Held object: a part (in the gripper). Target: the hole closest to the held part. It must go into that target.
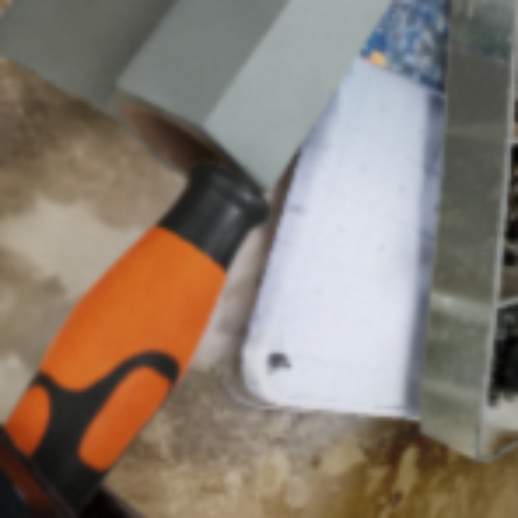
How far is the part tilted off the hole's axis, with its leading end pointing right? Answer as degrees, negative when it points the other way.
0
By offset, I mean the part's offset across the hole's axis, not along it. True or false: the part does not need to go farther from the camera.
False
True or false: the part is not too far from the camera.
True
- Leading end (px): [236, 182]
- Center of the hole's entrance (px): [182, 150]
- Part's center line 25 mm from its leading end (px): [152, 306]
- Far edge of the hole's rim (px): [175, 164]
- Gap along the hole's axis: 2 mm
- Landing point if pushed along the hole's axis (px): [243, 170]
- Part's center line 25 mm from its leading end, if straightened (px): [153, 306]
